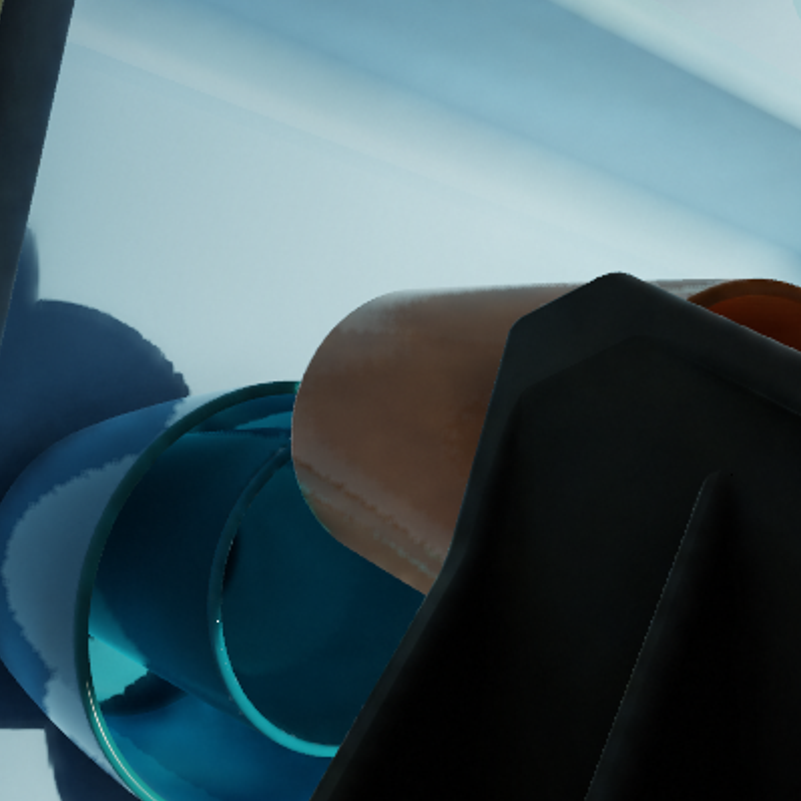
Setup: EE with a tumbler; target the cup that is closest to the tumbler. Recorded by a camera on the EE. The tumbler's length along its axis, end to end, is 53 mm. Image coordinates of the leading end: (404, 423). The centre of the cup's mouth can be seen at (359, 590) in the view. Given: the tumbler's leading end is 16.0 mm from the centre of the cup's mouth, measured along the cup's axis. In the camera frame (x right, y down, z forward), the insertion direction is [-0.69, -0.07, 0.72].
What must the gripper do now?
Tilt the tumbler's rear end 5 degrees toward the top of the picture, pivoting on its leading end. Shift the tumbler 19.9 mm toward the bottom of the picture and 9.8 mm further from the camera. Then slide it straight in.
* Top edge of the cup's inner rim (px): (386, 435)
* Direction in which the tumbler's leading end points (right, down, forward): [-0.66, -0.16, 0.74]
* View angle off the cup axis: 37 degrees
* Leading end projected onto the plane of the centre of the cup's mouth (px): (321, 415)
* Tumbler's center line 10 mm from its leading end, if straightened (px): (462, 429)
